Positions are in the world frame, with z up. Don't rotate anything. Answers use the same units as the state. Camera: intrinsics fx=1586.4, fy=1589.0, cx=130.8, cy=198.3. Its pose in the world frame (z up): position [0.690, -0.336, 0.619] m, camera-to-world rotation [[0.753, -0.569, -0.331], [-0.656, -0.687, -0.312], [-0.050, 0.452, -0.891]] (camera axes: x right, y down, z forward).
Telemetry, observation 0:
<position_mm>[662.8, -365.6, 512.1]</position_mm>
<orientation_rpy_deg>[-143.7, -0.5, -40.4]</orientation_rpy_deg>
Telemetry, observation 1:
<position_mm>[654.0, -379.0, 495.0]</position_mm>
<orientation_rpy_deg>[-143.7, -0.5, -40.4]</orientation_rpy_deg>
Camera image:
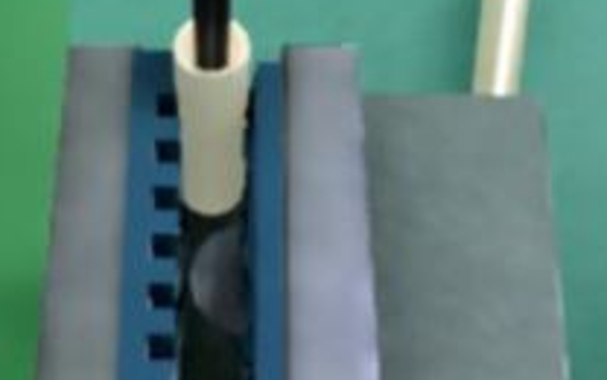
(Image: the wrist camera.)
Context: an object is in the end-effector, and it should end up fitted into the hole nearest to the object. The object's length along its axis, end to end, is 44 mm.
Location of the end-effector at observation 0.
[662.8, -365.6, 512.1]

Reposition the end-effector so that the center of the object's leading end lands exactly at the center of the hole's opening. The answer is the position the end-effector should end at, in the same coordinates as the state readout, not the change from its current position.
[649.2, -390.3, 489.5]

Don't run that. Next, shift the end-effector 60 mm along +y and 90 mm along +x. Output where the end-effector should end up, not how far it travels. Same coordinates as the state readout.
[744.0, -319.0, 495.0]
